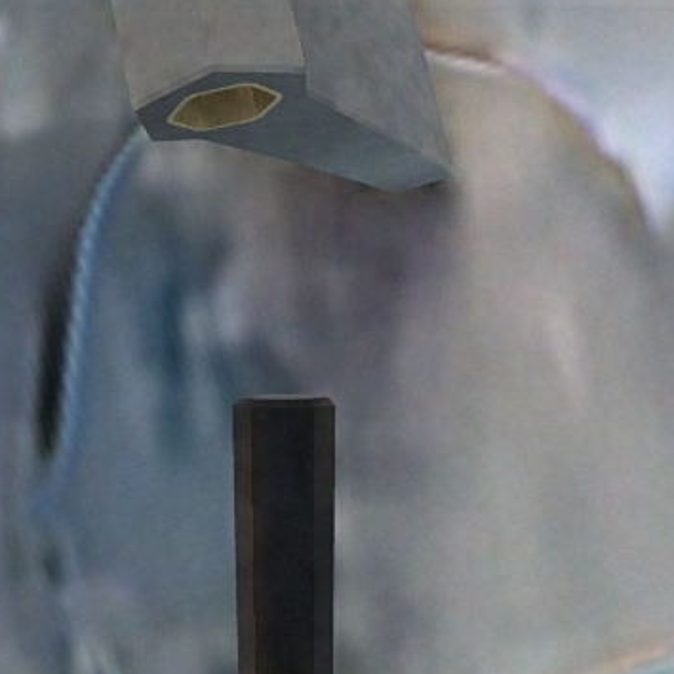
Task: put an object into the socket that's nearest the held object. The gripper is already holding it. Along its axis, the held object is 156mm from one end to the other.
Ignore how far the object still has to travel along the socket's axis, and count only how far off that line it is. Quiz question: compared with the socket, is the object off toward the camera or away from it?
Toward it

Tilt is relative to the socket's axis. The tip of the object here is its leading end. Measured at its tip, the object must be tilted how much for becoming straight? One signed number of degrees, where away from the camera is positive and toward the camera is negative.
+8°

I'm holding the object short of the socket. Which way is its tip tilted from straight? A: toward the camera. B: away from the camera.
A

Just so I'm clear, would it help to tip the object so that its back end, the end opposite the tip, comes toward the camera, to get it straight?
Yes

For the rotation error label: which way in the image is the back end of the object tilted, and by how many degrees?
Left, 11°
